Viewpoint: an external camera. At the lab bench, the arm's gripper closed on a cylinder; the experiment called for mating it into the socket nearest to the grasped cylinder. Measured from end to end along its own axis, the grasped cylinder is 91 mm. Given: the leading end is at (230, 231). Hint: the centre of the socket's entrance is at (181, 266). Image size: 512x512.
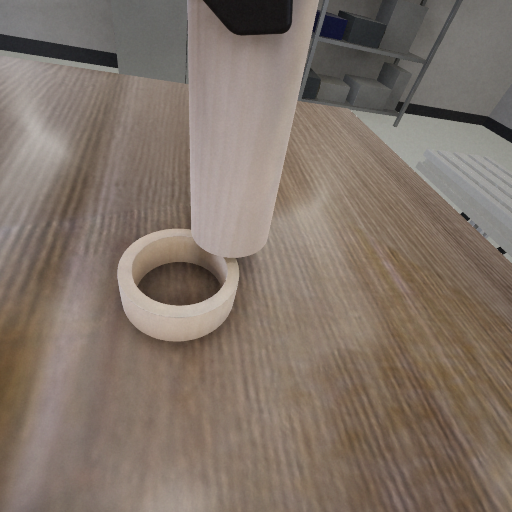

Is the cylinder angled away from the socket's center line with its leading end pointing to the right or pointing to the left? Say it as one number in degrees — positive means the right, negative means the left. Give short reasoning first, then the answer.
Leading end at (230, 231)
50 mm back along its center line: (243, 95)
If it were straight, that would be at (254, 97)
The difference has a component of 10.4 px to the left
At about 3.54 px/mm, that's 10.4 / 3.54 = 2.9 mm
Its top leans asin(2.9 / 50) = 3° that way, so its leading end points to the right
Final answer: 3

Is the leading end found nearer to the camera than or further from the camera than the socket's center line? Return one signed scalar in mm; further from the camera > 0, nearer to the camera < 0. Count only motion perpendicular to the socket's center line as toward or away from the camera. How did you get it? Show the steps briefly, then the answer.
Leading end at (230, 231), socket at (181, 266)
Gap along the axis ≈ 3.3 mm
Pushed straight in, it lands at (229, 237)
Its miss has a component of 34.9 px further from the camera
Scale that way ≈ 1.84 px/mm
Offset = 34.9 / 1.84 = 19.0 mm
Final answer: 19.0

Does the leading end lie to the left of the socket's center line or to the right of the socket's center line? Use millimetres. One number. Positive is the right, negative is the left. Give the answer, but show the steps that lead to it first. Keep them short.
Leading end at (230, 231), socket at (181, 266)
Gap along the axis ≈ 3.3 mm
Pushed straight in, it lands at (229, 237)
Its miss has a component of 43.9 px to the right
Scale that way ≈ 2.67 px/mm
Offset = 43.9 / 2.67 = 16.4 mm
Final answer: 16.4
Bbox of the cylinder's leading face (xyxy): [191, 208, 267, 257]
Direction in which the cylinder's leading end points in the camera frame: [-0.14, 0.71, 0.69]
